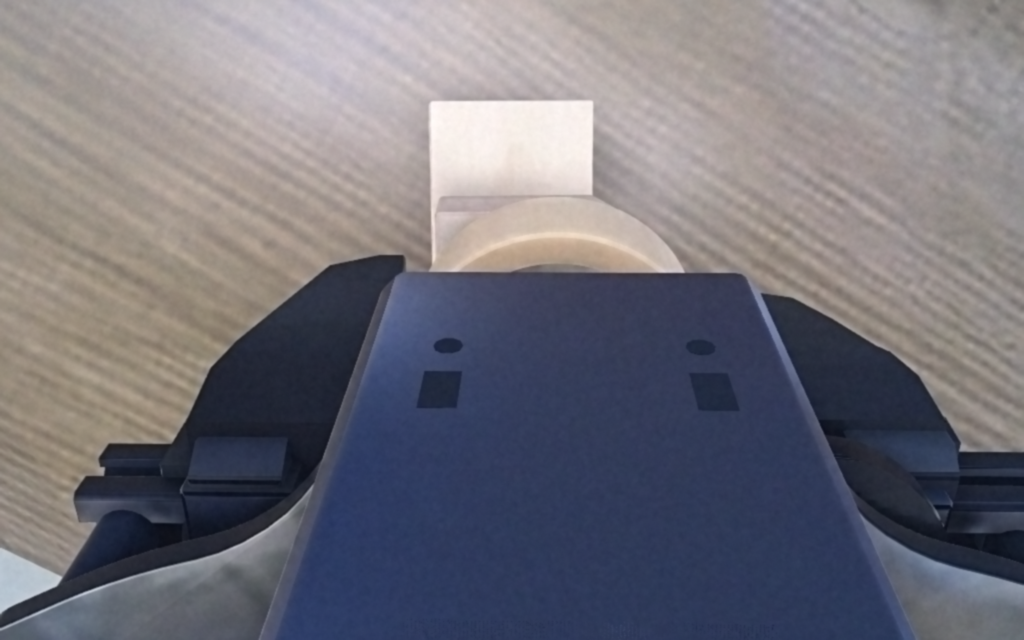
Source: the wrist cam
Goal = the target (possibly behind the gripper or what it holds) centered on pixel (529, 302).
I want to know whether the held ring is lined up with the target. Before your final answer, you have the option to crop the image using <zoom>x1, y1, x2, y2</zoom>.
<zoom>360, 60, 770, 470</zoom>
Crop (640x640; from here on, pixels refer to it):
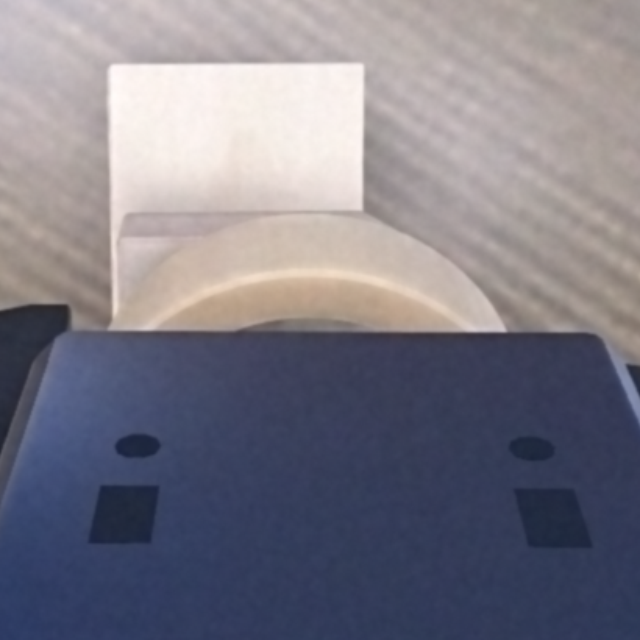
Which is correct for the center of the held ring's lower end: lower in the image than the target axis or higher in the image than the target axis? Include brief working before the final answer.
Leading end at x=304, y=419, target at x=264, y=378
Gap along the axis ≈ 7.1 mm
Pushed straight on, it lands at x=297, y=405
Its miss has a component of 27.0 px down in the image
Scale that way ≈ 9.83 px/mm
Offset = 27.0 / 9.83 = 2.7 mm
So: lower
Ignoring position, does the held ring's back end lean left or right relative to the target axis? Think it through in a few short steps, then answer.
Leading end at x=304, y=419
10 mm back along its center line: x=305, y=467
If it were straight, that would be at x=314, y=442
The difference has a component of 9.1 px left
At about 11.15 px/mm, that's 9.1 / 11.15 = 0.8 mm
Its back end leans asin(0.8 / 10) = 5° that way, so its leading end points right
So: left
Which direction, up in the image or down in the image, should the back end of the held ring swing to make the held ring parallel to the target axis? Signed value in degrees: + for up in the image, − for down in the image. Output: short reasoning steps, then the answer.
Leading end at x=304, y=419
10 mm back along its center line: x=305, y=467
If it were straight, that would be at x=314, y=442
The difference has a component of 25.6 px down in the image
At about 10.9 px/mm, that's 25.6 / 10.9 = 2.3 mm
Its back end leans asin(2.3 / 10) = 13° that way, so its leading end points up in the image
So: 13
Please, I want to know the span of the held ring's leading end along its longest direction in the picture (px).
436 px
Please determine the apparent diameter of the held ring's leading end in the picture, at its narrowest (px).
389 px
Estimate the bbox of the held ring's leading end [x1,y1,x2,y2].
[87, 213, 523, 602]
